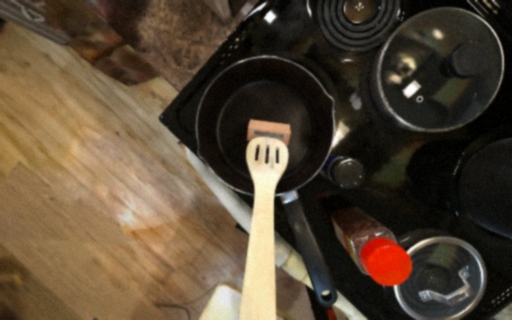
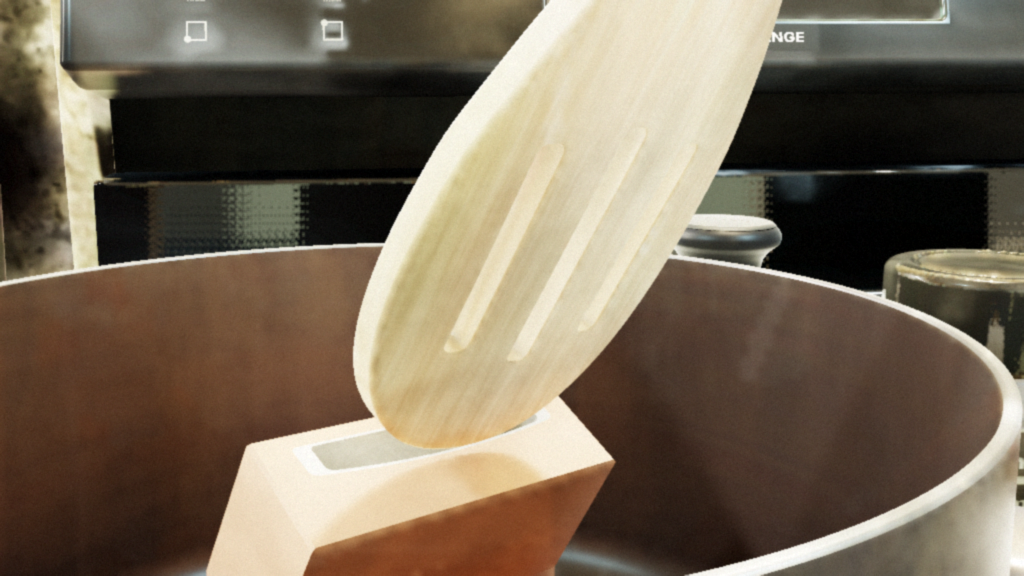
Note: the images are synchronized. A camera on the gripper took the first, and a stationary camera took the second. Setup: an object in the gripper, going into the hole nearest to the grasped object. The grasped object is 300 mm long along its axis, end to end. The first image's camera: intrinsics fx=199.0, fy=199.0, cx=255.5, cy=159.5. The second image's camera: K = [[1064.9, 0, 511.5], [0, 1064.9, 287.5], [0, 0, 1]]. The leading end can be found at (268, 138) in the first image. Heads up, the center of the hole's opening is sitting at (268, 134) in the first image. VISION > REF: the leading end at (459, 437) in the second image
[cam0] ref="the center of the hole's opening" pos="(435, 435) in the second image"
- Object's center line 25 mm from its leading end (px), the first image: (268, 147)
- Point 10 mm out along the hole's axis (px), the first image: (268, 137)
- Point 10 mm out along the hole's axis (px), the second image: (454, 394)
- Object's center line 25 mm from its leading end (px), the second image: (511, 327)
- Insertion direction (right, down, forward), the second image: [-0.36, 0.78, 0.52]
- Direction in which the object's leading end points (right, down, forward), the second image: [-0.36, 0.78, 0.52]
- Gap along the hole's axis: 4.1 mm
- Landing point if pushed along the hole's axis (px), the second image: (451, 454)
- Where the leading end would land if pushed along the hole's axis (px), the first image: (268, 137)

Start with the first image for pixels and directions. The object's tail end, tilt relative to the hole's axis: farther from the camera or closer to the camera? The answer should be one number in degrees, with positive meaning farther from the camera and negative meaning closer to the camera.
0

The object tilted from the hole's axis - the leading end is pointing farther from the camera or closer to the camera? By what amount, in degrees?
0°

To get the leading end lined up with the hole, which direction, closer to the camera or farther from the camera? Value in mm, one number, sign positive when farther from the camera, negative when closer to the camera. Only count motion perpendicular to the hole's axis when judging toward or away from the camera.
-4.7

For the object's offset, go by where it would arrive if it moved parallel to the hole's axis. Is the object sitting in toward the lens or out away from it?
out
